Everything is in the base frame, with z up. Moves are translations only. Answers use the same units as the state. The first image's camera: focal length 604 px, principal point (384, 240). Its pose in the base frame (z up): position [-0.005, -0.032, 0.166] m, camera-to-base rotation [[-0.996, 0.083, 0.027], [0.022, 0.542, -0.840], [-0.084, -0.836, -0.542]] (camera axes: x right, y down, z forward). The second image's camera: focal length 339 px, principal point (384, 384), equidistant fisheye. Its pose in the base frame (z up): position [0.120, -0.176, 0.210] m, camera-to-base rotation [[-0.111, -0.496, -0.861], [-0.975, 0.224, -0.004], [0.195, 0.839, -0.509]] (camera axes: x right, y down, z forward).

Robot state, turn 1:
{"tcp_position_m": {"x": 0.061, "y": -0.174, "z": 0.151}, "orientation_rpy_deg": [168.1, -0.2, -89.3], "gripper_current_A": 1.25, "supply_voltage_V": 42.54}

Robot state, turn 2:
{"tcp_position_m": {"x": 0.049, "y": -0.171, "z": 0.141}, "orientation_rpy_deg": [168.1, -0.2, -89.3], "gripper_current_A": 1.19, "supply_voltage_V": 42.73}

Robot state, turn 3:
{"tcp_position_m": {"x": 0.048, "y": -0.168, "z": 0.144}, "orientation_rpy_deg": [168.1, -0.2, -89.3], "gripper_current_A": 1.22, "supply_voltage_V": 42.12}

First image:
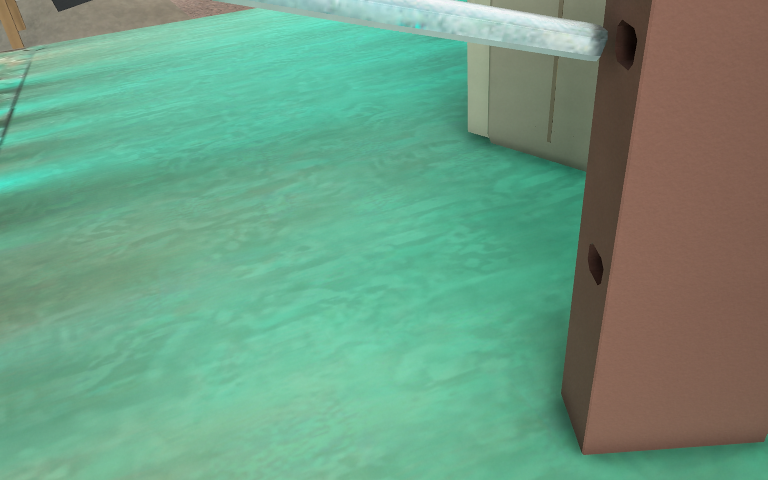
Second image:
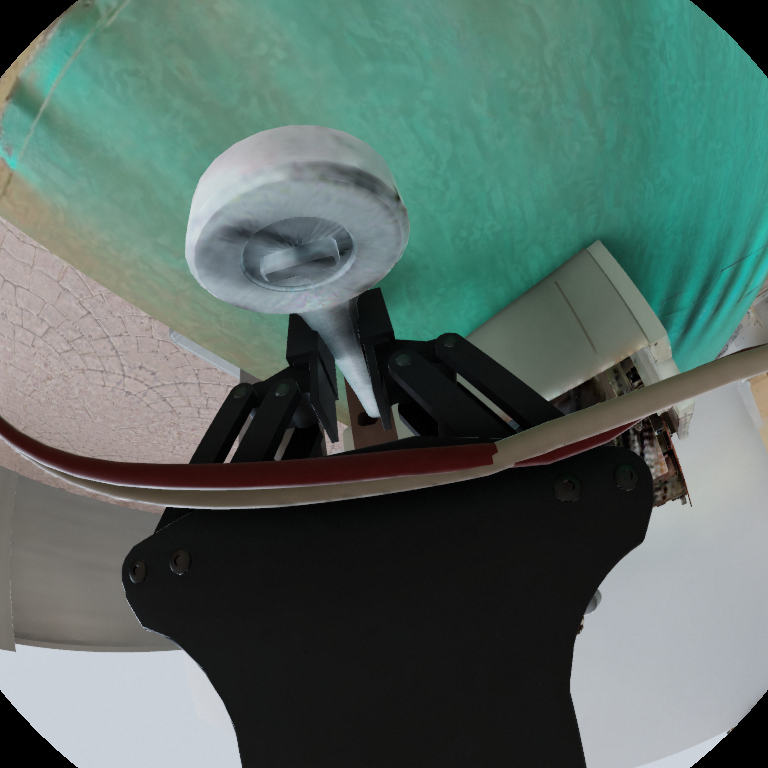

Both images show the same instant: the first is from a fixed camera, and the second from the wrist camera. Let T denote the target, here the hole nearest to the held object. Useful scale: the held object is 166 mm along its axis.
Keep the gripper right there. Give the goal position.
{"x": 0.048, "y": -0.168, "z": 0.144}
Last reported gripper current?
1.22 A
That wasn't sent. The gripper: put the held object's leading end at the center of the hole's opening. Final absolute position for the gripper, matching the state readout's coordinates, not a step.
{"x": 0.044, "y": -0.162, "z": 0.145}
